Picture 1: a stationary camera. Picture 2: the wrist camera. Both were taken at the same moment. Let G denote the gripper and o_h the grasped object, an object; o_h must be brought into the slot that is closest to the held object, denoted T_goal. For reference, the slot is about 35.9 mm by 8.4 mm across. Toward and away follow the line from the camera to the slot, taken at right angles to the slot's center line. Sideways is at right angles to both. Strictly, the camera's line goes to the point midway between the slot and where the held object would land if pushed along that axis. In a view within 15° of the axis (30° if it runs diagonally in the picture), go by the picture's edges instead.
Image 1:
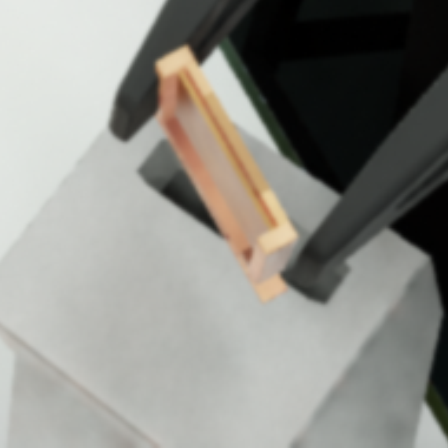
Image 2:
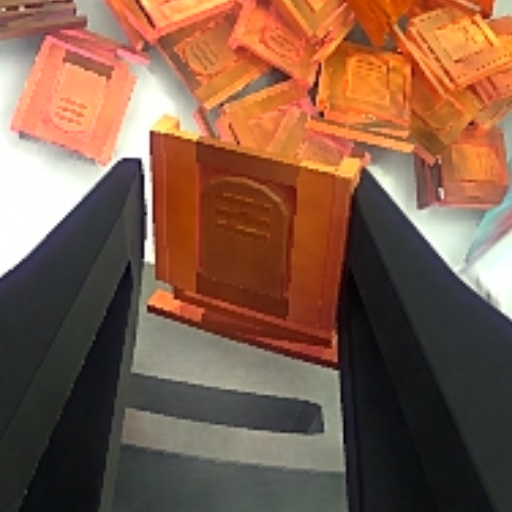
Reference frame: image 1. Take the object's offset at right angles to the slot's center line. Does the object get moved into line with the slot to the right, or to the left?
right

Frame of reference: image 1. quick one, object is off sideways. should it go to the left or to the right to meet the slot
to the right

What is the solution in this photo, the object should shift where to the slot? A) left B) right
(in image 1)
B

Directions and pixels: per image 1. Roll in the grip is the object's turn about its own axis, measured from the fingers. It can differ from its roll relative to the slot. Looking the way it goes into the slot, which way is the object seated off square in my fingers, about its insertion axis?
Clockwise

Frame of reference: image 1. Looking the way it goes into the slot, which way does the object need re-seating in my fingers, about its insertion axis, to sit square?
Counterclockwise

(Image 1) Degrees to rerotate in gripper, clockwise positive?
-21.7°

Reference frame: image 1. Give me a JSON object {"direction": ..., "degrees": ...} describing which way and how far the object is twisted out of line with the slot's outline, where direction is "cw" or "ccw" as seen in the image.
{"direction": "cw", "degrees": 23.2}

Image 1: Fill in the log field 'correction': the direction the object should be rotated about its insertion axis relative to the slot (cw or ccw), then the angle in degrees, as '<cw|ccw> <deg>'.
ccw 23.2

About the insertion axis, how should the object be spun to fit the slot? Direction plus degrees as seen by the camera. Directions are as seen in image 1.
CCW 23.2°

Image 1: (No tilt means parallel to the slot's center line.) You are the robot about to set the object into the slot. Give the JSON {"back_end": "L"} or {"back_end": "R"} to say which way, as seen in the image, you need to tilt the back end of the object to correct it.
{"back_end": "L"}

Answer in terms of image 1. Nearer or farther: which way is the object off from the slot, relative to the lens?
Nearer

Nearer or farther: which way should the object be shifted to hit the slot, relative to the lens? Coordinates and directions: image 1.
Farther

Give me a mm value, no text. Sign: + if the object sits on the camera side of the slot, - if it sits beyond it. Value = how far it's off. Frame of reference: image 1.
1.1

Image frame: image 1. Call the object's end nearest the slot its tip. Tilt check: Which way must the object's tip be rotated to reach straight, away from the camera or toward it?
The tip must be rotated 11.3° toward the camera.

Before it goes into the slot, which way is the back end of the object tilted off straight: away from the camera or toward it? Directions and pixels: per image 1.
The back end is tilted 11.3° toward the camera.

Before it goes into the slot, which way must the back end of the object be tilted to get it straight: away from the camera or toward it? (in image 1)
The back end must be tilted 11.3° away from the camera.
